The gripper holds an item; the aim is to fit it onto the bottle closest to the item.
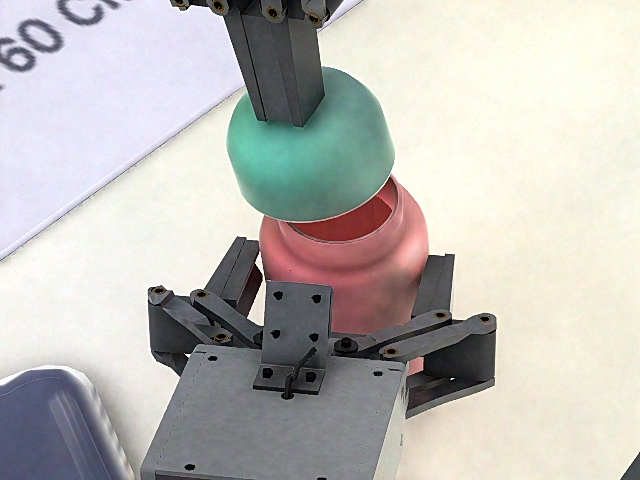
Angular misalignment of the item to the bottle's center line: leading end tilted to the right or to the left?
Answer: right

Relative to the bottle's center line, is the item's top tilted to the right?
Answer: no

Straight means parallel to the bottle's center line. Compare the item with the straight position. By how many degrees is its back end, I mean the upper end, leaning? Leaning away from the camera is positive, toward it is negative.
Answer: +5°

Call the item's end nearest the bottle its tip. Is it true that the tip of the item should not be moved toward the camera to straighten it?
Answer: Yes

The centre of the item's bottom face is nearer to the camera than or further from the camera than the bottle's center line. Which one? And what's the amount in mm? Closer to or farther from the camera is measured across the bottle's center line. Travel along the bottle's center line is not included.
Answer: 14.7 mm further

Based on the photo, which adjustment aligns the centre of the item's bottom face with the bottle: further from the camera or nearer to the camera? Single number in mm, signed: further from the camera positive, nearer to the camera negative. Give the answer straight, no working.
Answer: -14.7
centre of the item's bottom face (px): (316, 167)
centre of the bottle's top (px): (338, 198)
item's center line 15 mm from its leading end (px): (309, 143)
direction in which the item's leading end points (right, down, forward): [0.23, 0.67, 0.70]
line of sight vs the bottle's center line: 41°
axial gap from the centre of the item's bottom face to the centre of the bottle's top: 6.2 mm
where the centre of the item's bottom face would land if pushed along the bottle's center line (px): (317, 176)
